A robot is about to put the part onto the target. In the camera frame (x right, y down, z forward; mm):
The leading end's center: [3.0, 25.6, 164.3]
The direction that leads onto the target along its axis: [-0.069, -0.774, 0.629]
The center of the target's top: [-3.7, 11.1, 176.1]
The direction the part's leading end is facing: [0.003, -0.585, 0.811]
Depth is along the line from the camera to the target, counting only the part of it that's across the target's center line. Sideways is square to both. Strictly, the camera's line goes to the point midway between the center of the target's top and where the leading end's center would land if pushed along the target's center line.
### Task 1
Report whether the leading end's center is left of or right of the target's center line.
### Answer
Right
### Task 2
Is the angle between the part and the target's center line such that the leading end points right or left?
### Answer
Right
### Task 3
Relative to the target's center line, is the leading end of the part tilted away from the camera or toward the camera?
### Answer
Away
